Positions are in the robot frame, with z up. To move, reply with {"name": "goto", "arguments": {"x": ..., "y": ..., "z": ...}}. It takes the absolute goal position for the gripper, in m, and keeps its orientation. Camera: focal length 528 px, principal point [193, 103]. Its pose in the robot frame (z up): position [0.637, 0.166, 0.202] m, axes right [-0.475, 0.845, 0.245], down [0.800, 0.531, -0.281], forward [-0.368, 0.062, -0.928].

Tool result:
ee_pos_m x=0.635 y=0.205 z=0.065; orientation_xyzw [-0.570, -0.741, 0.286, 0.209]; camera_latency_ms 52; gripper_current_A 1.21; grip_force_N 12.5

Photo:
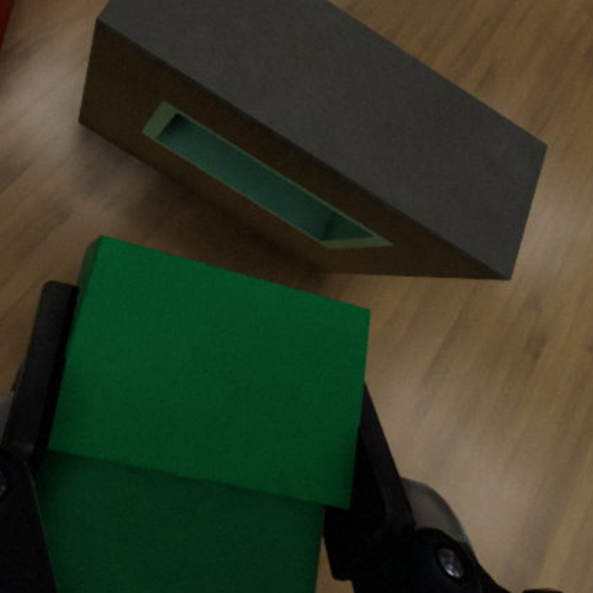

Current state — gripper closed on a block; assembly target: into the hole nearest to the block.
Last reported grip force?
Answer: 12.5 N

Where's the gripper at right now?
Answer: x=0.635 y=0.205 z=0.065

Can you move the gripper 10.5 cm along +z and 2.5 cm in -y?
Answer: {"name": "goto", "arguments": {"x": 0.635, "y": 0.180, "z": 0.170}}
